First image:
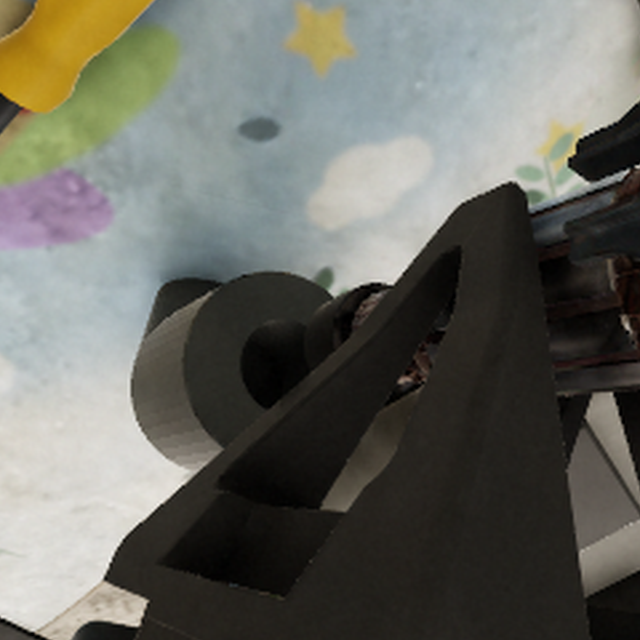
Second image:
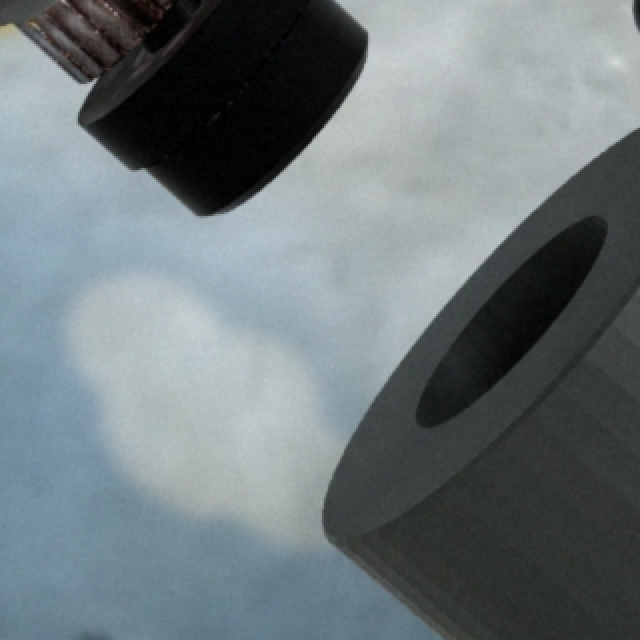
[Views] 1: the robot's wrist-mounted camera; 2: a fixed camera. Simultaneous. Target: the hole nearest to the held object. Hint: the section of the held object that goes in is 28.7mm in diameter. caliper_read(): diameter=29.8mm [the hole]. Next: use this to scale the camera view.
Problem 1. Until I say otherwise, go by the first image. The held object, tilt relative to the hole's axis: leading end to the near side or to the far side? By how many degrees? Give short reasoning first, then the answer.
If it were straight, the held object would be seen about 36° from end-on
It's seen about 33° from end-on
Its rear end leans 36 - 33 = 3° to the near side, so its leading end points to the far side
Answer: Far side, 3°
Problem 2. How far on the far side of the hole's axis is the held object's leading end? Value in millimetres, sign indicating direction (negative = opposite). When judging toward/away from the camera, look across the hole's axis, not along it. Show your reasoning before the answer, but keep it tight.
The first image: leading end at [346, 347], hole at [288, 366]
The second image: leading end at [288, 130], hole at [510, 321]
Let g be the gap along the axis, d the offset away from the first image's camera, and s the offset downward in the first image
s ≈ -0.2 mm
In the first image it looks 15.8 mm out along the axis: 0.51 g + 0.86 d = 15.8
In the second image it looks 30.6 mm out along the axis: 0.97 g + 0.22 d - 0.08 s = 30.6
Solving: g = 31.6 mm, d = -0.4 mm
Answer: -0.4
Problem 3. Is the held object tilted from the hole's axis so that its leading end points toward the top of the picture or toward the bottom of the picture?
Up
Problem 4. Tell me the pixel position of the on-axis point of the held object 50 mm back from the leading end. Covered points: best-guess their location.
[476, 318]
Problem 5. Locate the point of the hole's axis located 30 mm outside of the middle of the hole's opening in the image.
[344, 348]
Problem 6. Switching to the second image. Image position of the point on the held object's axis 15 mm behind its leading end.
[185, 34]
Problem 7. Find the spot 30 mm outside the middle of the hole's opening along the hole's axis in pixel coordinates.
[301, 137]
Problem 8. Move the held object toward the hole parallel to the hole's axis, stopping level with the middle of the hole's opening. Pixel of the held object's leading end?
[509, 323]
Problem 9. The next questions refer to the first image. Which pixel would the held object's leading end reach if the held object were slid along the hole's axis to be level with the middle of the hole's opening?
[286, 366]
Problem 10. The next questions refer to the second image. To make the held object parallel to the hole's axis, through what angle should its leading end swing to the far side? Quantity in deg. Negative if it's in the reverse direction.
-4
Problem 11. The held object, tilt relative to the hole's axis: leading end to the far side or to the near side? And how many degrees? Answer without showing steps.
Far side, 4°
